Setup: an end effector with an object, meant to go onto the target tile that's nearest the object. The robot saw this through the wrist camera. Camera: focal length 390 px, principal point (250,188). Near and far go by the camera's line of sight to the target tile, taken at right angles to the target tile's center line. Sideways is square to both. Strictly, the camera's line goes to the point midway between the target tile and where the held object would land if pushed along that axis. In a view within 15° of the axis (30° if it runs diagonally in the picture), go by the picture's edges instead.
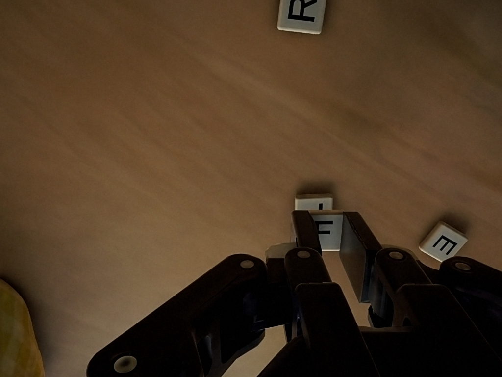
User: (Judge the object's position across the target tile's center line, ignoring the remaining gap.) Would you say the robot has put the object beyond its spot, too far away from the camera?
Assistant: No
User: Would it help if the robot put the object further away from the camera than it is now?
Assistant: Yes
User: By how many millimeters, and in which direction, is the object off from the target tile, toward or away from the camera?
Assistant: 4 mm toward the camera
